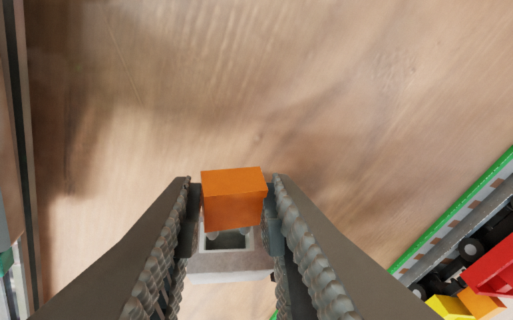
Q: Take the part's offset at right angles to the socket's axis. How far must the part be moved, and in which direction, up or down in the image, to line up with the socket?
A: 3.7 mm up
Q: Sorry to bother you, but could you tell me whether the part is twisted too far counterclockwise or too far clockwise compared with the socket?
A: Counterclockwise
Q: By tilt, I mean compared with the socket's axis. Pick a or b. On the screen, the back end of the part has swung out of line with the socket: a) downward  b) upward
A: b
